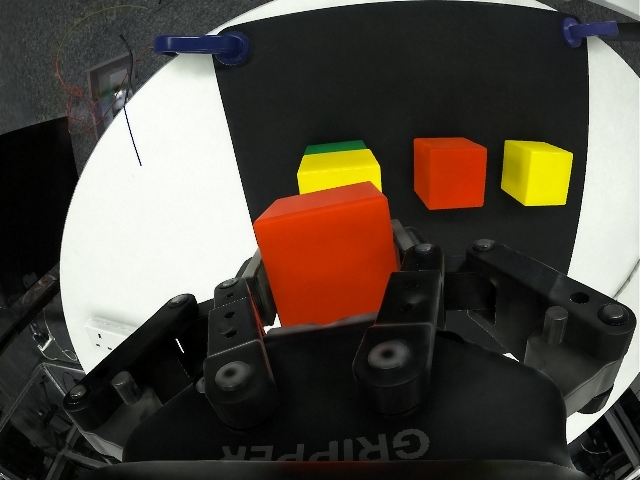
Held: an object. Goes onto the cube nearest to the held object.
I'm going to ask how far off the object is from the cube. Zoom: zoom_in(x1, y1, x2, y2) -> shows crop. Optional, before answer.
zoom_in(190, 140, 430, 380)
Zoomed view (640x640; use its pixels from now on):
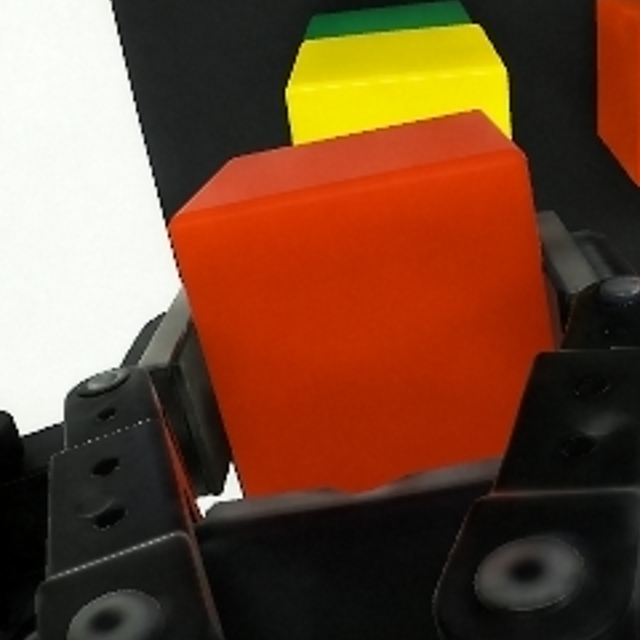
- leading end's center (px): (380, 256)
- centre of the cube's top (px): (406, 180)
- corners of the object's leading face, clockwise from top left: (226, 158), (483, 106), (524, 349), (286, 392)
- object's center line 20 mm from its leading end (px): (379, 289)
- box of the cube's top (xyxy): [283, 65, 517, 286]
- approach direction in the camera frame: [0.02, -0.45, 0.89]
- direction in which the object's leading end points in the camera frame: [0.04, -0.29, 0.95]
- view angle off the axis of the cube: 21.3°
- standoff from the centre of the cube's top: 34 mm
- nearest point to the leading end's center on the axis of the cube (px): (413, 244)
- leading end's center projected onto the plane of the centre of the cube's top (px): (378, 191)
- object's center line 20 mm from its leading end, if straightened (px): (381, 307)
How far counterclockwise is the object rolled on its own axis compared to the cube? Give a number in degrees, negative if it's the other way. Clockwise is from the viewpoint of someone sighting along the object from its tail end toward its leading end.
5.6
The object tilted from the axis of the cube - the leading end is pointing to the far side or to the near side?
far side
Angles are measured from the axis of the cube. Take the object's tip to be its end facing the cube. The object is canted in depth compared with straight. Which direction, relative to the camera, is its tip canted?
Away from the camera
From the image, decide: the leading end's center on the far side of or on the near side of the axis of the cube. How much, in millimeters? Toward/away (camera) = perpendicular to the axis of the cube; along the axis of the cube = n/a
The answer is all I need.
2 mm to the far side
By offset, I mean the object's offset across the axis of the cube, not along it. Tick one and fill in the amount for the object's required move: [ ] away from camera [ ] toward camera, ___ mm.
Toward camera, 2 mm
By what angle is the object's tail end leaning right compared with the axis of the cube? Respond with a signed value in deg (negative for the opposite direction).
-0.3
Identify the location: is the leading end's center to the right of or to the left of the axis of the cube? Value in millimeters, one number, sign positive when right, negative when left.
-6
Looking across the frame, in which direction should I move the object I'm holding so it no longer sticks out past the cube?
To the right.
